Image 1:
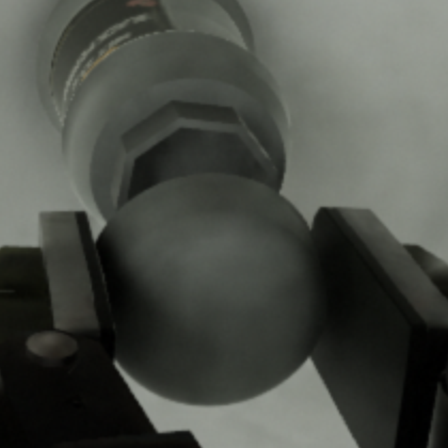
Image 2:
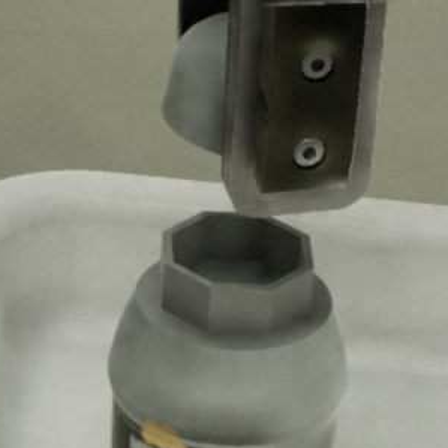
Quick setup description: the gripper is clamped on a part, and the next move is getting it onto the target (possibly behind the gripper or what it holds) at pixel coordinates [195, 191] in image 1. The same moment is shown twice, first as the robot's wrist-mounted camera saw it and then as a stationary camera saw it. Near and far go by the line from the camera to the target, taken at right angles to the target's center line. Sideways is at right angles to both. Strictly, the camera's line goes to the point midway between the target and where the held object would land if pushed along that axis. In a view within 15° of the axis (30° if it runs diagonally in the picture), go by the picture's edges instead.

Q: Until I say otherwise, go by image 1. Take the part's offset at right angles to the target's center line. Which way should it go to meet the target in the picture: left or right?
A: Right

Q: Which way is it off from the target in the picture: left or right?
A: Left

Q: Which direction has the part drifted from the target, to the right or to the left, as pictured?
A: It has drifted to the left.

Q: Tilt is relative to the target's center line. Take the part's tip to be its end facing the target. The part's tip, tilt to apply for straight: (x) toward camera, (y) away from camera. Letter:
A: y

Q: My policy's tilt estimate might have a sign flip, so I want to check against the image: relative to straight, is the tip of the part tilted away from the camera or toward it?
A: The tip is tilted toward the camera.
